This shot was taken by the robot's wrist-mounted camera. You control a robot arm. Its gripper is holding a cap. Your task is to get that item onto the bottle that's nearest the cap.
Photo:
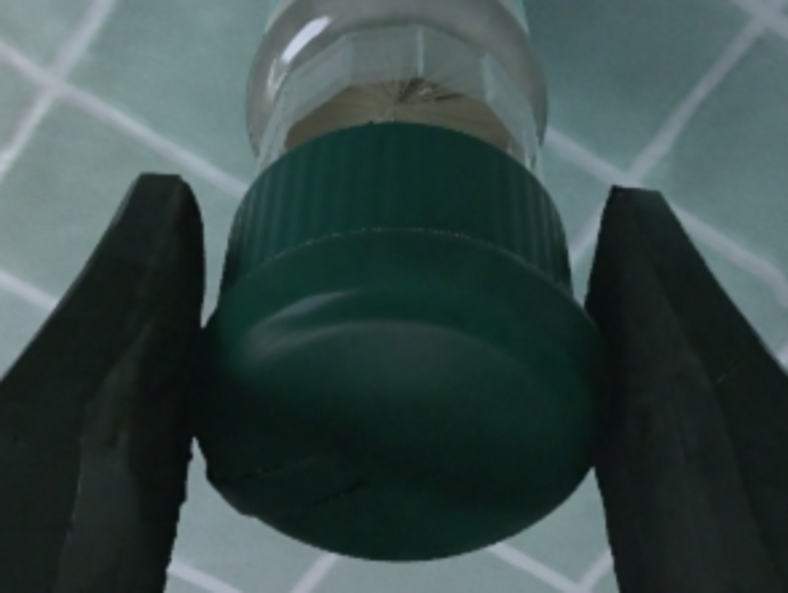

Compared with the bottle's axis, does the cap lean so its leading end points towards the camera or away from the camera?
Towards
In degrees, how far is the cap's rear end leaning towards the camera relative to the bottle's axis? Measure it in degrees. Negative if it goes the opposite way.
-13
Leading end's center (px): (398, 255)
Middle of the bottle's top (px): (400, 203)
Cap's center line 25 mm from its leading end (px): (392, 449)
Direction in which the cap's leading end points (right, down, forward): [0.00, -0.58, 0.81]
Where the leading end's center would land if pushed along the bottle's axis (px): (398, 202)
